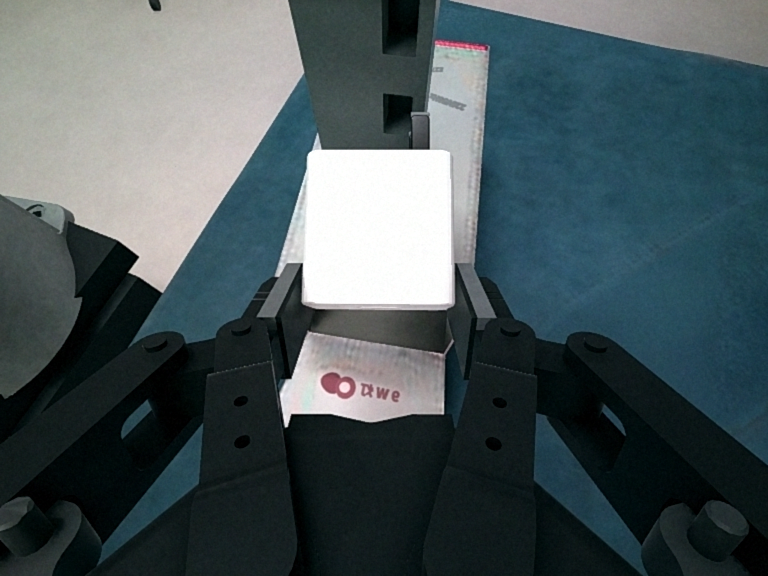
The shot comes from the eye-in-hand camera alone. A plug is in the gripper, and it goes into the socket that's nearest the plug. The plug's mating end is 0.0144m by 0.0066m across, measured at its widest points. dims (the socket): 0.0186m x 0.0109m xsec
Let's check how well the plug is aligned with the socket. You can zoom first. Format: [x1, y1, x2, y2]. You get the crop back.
[330, 40, 540, 250]
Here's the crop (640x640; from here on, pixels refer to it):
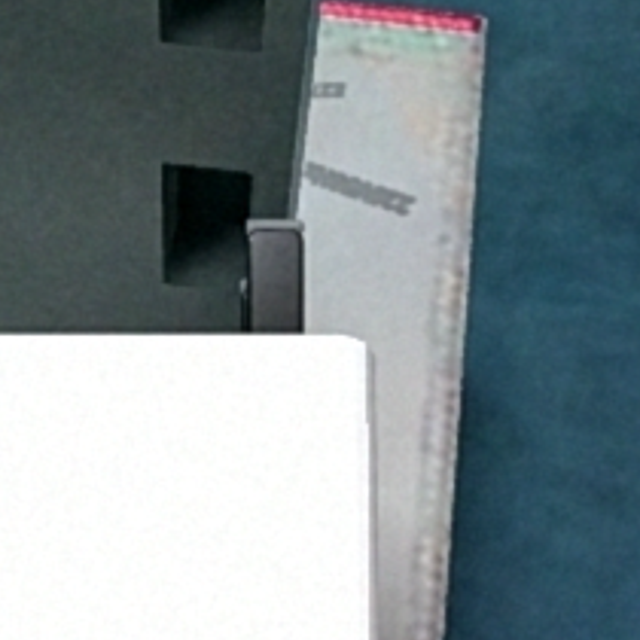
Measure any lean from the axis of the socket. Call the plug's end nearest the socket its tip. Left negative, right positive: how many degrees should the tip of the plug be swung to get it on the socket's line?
10°
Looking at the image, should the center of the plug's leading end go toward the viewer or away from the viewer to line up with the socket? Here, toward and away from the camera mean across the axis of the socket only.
Away
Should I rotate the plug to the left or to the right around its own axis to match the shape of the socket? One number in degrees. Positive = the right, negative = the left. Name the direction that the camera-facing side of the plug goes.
-1
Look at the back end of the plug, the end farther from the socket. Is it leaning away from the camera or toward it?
Away
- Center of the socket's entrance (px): [205, 231]
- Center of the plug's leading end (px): [271, 252]
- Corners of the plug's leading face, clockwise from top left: [247, 217], [304, 217], [292, 283], [241, 283]
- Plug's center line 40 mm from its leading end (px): [271, 571]
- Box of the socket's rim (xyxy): [161, 162, 253, 294]
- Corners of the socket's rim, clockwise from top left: [161, 162], [253, 172], [244, 294], [163, 284]
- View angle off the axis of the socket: 43°
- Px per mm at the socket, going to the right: 8.0
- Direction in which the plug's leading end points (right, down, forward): [0.01, -0.99, 0.12]
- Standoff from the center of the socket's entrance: 3.3 mm
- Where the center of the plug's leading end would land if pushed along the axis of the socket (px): [274, 231]
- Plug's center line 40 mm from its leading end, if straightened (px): [221, 525]
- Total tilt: 18°
